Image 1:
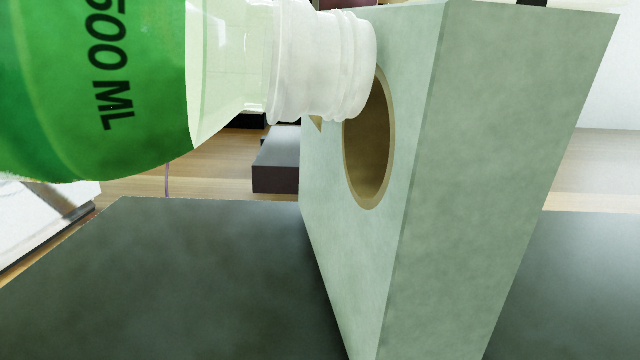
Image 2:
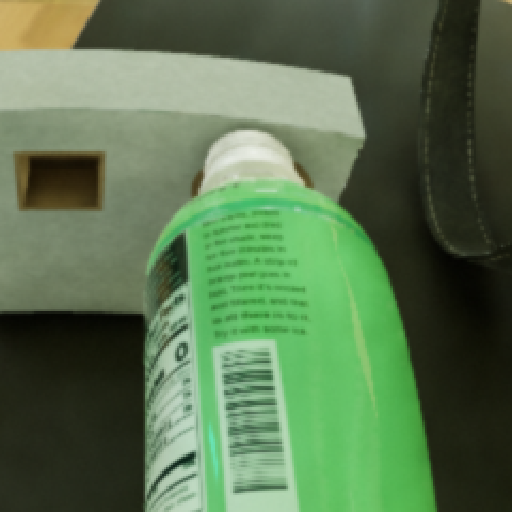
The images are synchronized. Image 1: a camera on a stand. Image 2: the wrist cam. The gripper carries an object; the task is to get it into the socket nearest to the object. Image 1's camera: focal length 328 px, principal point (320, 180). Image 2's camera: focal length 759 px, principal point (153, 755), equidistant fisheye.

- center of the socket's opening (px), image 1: (362, 137)
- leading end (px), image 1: (357, 71)
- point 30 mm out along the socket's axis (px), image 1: (254, 138)
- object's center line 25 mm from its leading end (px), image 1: (264, 58)
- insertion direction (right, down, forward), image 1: [0.97, -0.04, 0.22]
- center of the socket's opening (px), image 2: (252, 192)
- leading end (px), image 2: (247, 159)
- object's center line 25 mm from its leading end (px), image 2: (253, 205)
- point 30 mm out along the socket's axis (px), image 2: (258, 254)
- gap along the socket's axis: 1.8 mm
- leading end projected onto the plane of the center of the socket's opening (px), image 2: (247, 156)
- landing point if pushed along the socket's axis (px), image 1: (363, 71)

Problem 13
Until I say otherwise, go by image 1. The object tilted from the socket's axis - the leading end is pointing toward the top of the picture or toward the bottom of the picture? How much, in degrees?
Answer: 5.1 degrees down

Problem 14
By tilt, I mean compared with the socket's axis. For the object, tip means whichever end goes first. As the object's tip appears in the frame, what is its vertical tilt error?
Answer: Tip tilted down

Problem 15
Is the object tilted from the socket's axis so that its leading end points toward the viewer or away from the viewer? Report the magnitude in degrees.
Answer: 1.0 degrees away

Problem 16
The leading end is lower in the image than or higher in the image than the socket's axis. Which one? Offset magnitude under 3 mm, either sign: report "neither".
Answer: higher

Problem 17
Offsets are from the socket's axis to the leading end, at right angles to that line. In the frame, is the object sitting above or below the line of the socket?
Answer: Above
